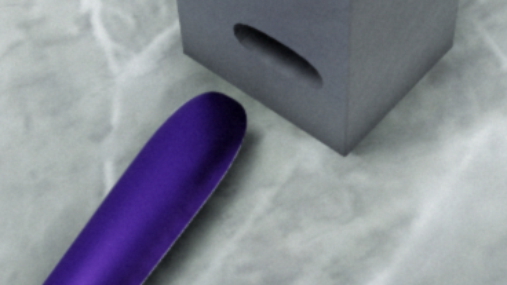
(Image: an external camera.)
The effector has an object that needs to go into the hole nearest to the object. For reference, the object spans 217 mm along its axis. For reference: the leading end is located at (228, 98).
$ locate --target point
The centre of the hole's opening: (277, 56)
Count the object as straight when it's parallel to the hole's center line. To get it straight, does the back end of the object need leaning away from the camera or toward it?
Away from the camera
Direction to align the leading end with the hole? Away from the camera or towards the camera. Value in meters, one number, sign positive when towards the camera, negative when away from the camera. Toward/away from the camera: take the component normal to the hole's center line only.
+0.0137
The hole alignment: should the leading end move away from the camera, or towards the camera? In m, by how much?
towards, 0.0137 m
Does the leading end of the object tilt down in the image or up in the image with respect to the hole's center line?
up
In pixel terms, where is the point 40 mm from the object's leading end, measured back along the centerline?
(115, 247)
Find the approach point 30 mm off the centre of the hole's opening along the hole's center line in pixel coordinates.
(173, 155)
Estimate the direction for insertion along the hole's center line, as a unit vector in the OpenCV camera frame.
[0.66, -0.65, 0.38]
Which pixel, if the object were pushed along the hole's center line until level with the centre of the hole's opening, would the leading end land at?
(252, 76)
